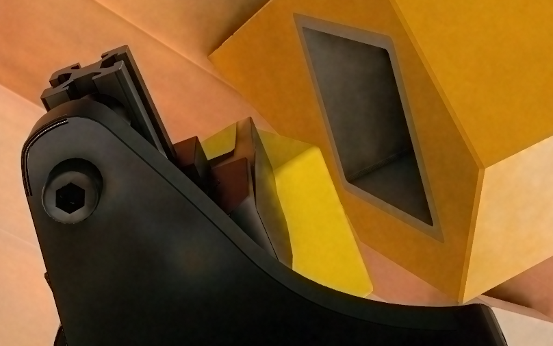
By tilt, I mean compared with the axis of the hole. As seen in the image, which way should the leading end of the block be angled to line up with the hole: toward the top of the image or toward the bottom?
bottom
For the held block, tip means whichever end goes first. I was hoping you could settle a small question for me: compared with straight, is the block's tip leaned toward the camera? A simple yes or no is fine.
No
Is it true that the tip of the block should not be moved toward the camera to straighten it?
No
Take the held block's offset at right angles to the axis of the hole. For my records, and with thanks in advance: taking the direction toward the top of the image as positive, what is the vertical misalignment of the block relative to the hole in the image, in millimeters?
-8.6 mm
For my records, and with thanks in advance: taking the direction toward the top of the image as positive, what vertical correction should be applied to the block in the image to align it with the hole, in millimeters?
+8.6 mm
